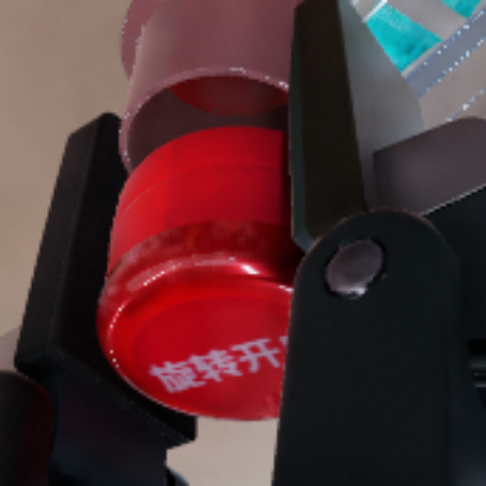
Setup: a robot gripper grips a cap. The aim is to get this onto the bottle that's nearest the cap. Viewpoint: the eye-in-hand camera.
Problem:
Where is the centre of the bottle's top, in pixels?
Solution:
(225, 154)
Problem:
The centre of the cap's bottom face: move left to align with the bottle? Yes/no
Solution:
Yes
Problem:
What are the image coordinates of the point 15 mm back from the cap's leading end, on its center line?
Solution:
(237, 327)
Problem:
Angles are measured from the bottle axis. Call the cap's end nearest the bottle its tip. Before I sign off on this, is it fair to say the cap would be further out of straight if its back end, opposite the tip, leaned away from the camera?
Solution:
No
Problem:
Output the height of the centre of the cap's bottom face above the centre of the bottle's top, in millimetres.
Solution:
3 mm
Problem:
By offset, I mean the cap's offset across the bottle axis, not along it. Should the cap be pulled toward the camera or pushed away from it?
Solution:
pulled
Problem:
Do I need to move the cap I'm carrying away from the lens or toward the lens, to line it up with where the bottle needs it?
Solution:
I need to move it toward the lens.
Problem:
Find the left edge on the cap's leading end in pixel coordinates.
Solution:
(118, 212)
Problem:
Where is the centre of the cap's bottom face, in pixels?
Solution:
(242, 220)
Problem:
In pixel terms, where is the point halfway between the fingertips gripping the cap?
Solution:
(239, 118)
